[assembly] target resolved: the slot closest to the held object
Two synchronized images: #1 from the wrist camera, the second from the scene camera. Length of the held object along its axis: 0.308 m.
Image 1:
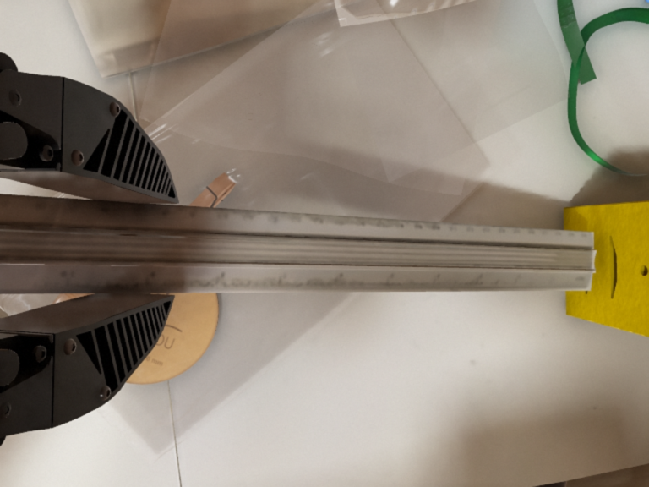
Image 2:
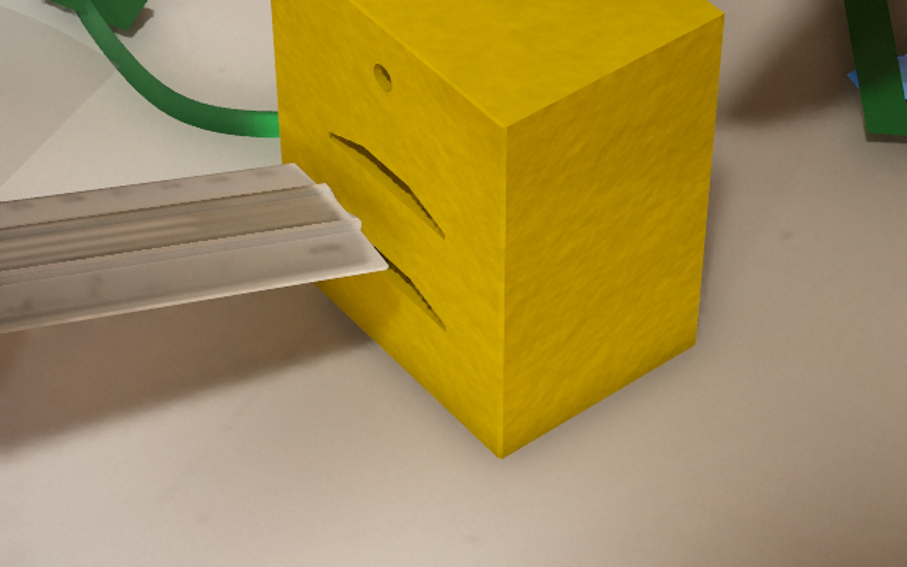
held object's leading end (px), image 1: (593, 261)
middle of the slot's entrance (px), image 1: (613, 267)
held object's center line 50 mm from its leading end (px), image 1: (524, 259)
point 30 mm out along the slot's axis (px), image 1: (560, 270)
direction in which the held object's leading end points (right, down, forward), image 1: [0.90, 0.03, 0.43]
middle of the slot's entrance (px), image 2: (385, 177)
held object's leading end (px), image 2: (341, 209)
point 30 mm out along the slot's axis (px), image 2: (243, 250)
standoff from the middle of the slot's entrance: 7.5 mm
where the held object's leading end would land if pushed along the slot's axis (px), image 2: (375, 192)
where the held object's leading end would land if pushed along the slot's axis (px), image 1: (606, 260)

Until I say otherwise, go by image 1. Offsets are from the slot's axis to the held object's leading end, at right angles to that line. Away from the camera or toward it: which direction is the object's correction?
Toward the camera.

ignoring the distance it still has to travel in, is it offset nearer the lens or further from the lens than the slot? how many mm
further from the lens, 5.6 mm

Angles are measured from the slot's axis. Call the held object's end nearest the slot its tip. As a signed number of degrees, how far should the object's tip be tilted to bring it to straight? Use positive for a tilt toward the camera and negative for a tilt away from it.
+19.0°

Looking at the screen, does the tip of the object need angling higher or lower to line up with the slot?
Higher

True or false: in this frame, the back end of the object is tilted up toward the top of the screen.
True

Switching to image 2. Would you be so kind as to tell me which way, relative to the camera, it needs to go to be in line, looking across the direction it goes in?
Toward the camera

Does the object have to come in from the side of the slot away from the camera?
Yes
